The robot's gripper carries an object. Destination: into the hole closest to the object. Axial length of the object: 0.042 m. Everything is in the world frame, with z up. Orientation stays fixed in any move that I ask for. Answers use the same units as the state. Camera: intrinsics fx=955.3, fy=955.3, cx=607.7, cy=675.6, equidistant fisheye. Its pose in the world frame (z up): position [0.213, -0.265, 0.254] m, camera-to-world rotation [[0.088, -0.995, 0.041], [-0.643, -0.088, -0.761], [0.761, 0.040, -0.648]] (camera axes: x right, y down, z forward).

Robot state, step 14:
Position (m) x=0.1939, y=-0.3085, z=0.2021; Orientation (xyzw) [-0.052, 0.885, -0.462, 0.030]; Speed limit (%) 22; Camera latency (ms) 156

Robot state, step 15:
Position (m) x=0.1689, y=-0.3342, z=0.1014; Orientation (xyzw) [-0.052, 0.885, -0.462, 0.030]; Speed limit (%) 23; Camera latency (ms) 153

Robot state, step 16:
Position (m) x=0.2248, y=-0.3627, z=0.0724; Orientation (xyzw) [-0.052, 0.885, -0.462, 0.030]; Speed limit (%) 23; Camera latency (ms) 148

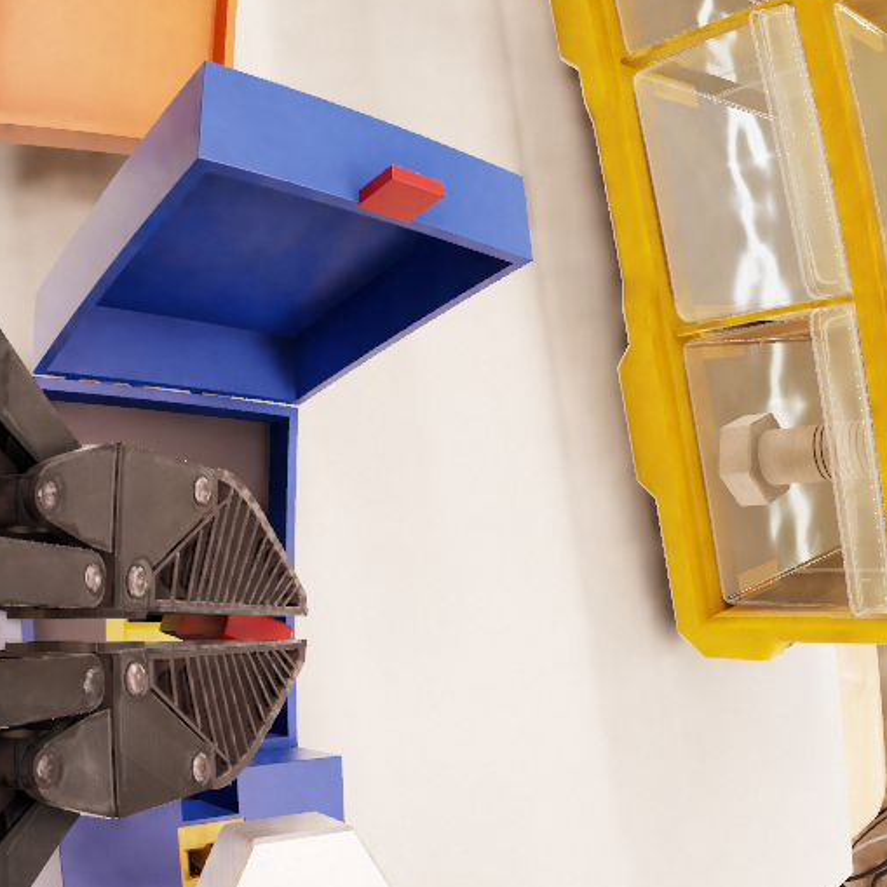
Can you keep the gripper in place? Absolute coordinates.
x=0.2248, y=-0.3627, z=0.0724
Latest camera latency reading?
148 ms
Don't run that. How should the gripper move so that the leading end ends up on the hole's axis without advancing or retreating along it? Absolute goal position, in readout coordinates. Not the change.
x=0.2296, y=-0.3620, z=0.0724
